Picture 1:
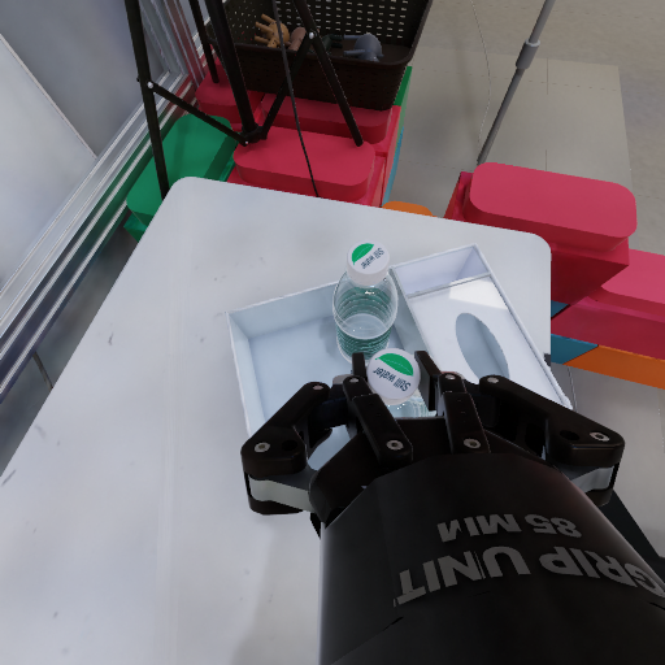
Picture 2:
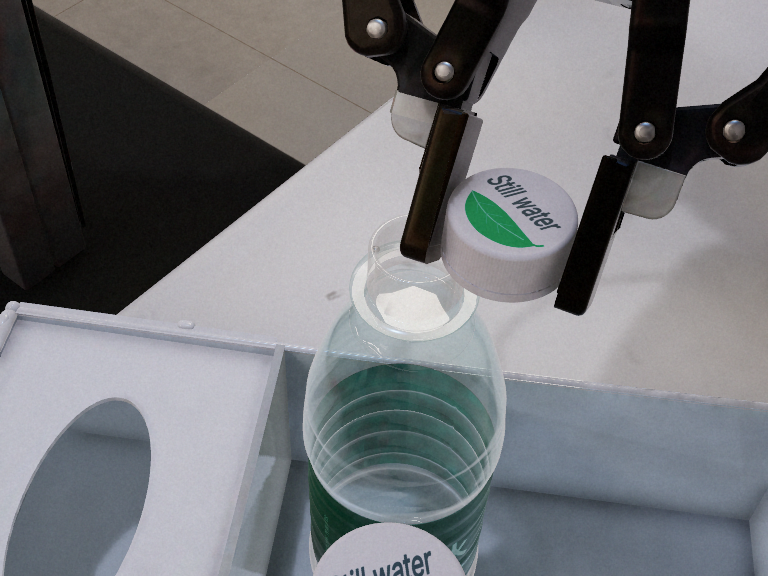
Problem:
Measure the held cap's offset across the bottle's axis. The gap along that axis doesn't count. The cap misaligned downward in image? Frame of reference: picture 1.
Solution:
Yes
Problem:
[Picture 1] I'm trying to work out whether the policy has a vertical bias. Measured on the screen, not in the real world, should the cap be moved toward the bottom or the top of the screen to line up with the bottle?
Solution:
Top
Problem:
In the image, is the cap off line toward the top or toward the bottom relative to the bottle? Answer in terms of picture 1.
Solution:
Toward the bottom
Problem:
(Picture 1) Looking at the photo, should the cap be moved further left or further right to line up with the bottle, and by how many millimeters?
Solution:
Further right, 21.5 mm
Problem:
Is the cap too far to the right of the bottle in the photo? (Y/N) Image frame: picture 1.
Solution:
N
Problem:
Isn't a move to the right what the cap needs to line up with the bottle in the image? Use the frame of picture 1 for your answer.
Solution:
Yes
